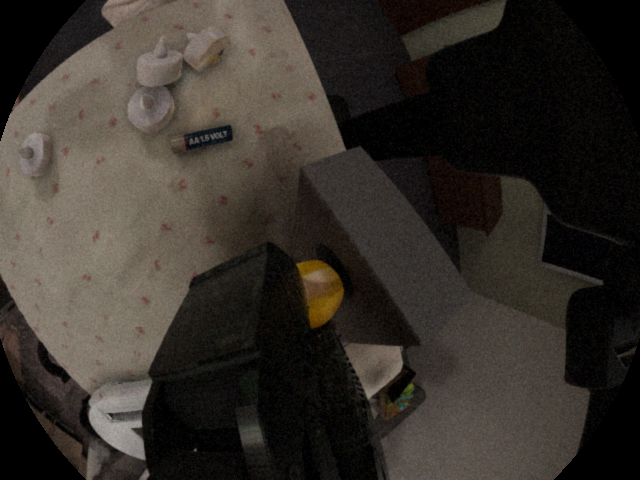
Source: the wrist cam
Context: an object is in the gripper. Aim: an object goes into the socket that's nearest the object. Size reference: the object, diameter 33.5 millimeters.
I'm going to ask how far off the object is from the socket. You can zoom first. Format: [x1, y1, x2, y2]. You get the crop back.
[280, 200, 400, 320]
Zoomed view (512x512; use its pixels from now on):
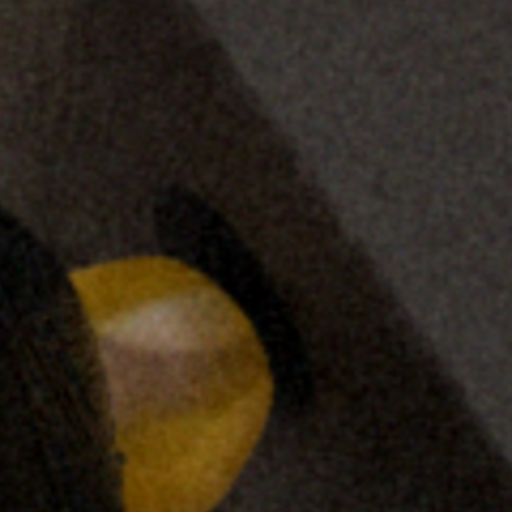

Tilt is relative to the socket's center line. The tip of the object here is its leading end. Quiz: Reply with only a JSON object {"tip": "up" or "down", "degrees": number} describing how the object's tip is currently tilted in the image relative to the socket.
{"tip": "up", "degrees": 6}

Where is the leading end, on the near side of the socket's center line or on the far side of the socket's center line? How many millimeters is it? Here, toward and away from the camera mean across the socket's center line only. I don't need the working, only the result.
10.0 mm to the near side
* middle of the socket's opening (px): (229,308)
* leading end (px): (230,320)
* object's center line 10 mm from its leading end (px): (166,367)
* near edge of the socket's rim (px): (271,281)
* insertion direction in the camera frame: [0.83, -0.44, 0.33]
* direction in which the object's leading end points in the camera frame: [0.78, -0.53, 0.33]
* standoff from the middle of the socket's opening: 4.0 mm
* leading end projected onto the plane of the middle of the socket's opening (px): (256,304)
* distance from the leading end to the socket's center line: 10.1 mm
